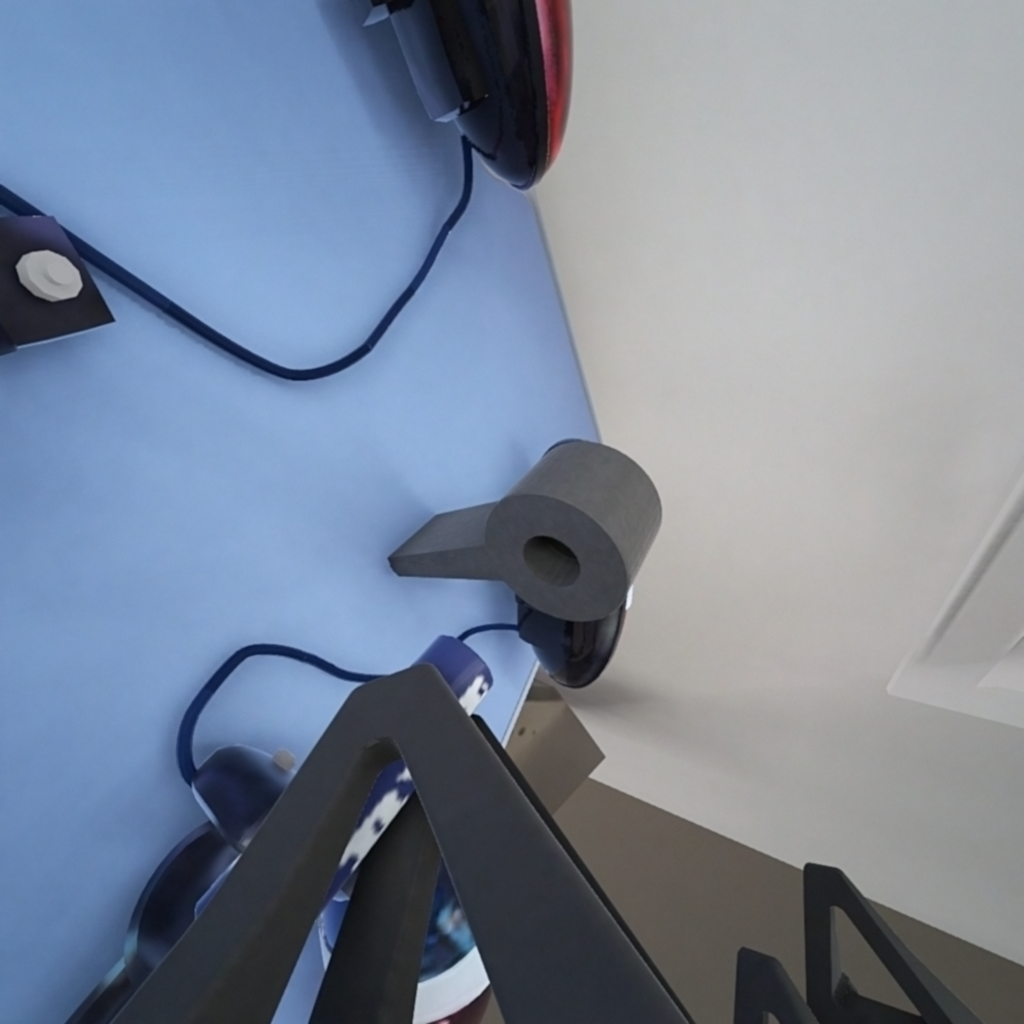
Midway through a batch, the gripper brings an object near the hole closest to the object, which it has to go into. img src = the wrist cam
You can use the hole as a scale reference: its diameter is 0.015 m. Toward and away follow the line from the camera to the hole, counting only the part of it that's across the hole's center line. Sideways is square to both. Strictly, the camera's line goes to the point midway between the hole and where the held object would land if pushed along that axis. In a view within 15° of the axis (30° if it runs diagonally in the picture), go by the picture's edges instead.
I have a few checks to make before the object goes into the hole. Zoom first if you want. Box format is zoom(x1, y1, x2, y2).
zoom(420, 460, 650, 690)
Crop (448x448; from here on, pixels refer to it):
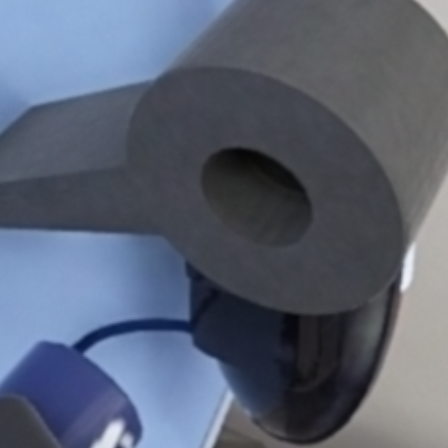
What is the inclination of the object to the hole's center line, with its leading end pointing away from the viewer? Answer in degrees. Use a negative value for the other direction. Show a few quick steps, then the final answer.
If it were straight, the object would be seen about 62° from end-on
It's seen about 71° from end-on
Its rear end leans 71 - 62 = 9° away from the viewer, so its leading end points toward the viewer
Final answer: -9
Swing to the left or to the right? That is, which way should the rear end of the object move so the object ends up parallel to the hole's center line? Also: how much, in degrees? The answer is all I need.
Right, 2 degrees
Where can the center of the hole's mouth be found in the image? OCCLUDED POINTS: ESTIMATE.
(255, 198)
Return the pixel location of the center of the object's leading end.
(95, 380)
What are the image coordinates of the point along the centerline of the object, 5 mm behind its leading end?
(62, 420)
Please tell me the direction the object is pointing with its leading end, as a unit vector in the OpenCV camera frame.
[0.57, -0.59, 0.57]
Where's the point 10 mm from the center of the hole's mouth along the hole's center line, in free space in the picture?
(217, 250)
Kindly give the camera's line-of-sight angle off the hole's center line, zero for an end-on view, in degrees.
48 degrees
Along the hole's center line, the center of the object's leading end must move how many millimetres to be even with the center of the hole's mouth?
32.2 mm
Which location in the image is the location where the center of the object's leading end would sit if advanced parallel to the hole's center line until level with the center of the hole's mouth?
(241, 186)
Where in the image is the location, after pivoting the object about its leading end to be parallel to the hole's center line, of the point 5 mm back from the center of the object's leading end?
(66, 419)
